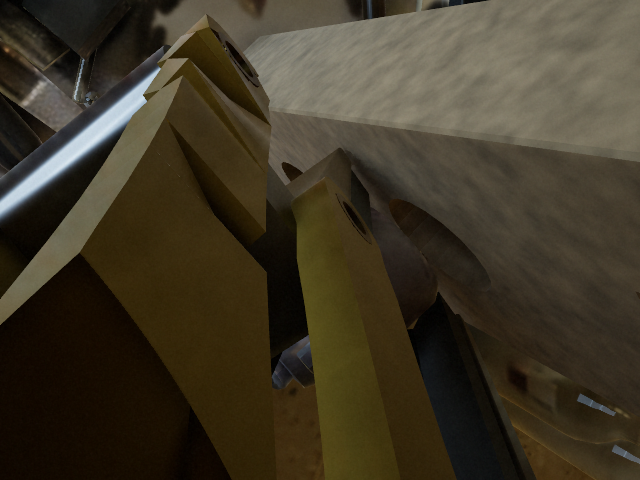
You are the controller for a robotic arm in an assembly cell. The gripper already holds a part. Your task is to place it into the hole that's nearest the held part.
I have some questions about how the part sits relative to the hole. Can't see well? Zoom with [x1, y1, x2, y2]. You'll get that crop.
[290, 150, 510, 370]
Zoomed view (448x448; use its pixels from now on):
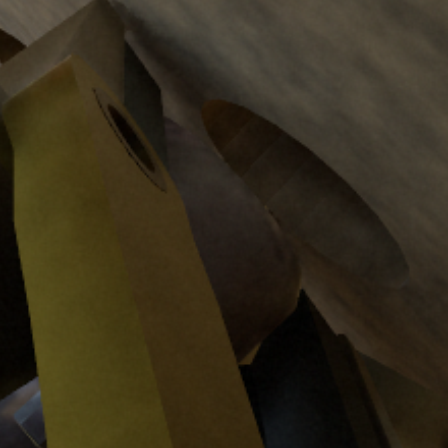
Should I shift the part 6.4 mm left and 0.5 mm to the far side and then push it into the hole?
No. That move goes the wrong way. Swing the part's tail end 4 degrees right and 3 degrees to the far side, pivoting on its leading end. Move the part 6.4 mm right and 0.5 mm to the far side. Then slide it straight in.
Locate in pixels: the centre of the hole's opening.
(301, 195)
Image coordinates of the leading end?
(215, 201)
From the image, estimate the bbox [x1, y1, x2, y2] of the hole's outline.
[202, 100, 409, 287]
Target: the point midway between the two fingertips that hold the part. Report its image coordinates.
(158, 241)
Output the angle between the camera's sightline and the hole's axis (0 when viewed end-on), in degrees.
75 degrees
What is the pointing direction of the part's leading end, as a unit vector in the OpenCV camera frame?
[0.74, -0.65, 0.19]
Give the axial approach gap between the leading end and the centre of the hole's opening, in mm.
7.2 mm
